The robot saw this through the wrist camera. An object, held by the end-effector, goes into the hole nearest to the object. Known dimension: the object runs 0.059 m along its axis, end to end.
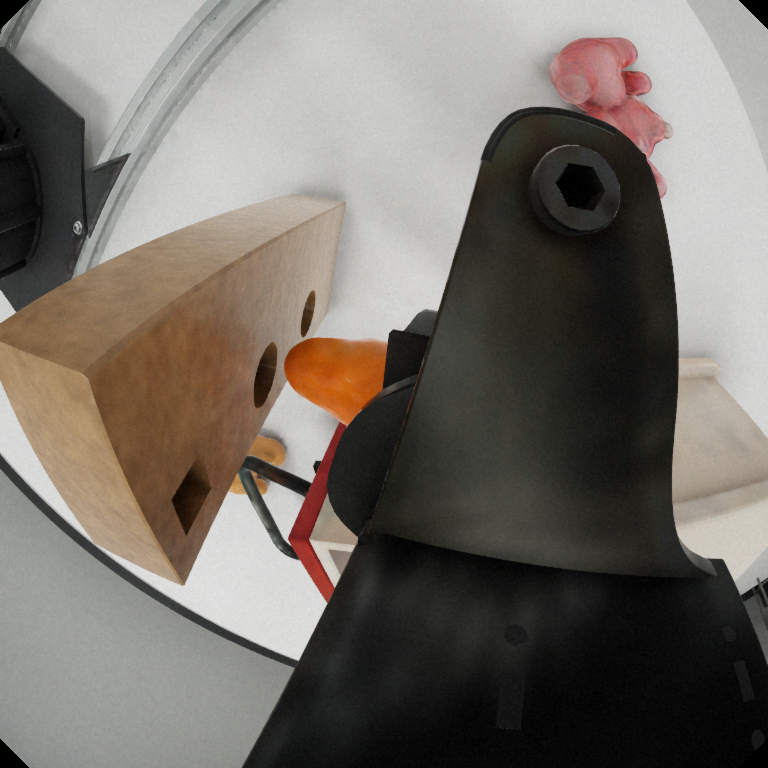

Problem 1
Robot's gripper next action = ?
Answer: Swing the object's back end 5° toward the top of the picture and 9° to the far side, pivoting on its leading end. Move the object 5.6 mm toward the bottom of the picture and 5.5 mm to the far side. Then push it straight in.
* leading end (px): (286, 359)
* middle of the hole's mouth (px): (265, 375)
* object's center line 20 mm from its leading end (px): (356, 382)
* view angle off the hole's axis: 73°
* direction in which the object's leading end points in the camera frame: [-0.94, -0.31, 0.12]
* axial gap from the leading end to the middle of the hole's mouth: 6.4 mm
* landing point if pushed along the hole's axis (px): (264, 354)
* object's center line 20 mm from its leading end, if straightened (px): (359, 376)
